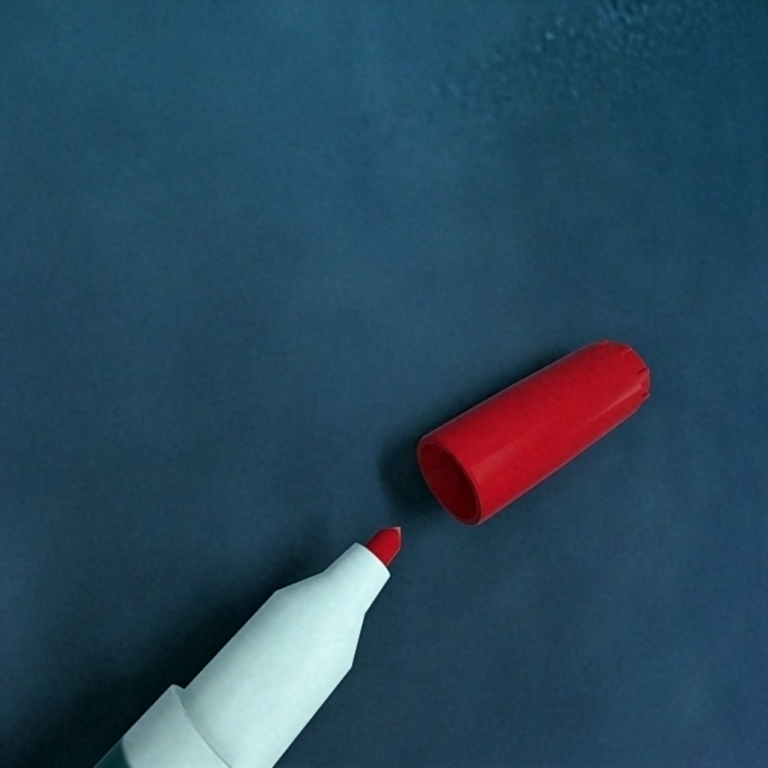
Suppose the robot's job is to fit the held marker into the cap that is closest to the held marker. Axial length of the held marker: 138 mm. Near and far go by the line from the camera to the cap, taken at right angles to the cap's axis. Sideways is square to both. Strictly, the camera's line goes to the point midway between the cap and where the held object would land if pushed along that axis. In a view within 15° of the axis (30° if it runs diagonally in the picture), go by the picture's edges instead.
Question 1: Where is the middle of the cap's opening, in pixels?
x=447, y=481

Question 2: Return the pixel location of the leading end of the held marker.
x=400, y=526

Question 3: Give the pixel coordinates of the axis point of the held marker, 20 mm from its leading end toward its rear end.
x=304, y=637

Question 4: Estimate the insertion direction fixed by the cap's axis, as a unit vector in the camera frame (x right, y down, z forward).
[0.82, -0.42, 0.40]

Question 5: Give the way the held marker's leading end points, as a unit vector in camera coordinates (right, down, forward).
[0.65, -0.62, 0.44]

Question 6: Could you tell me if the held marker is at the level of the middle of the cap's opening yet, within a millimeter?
No

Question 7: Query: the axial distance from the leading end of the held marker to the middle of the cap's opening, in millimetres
12.3

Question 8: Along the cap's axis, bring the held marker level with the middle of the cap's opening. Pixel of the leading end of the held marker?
x=462, y=486

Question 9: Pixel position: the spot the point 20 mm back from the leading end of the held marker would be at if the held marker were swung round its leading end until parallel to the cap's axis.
x=280, y=604

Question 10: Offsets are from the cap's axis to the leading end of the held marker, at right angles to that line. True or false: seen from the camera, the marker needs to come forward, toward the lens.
False

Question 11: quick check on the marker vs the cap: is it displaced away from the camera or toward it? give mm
toward the camera, 4.2 mm

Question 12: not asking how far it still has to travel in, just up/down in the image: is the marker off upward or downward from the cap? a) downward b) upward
a

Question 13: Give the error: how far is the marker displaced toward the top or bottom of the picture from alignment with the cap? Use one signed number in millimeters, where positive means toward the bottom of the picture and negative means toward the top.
+1.9 mm
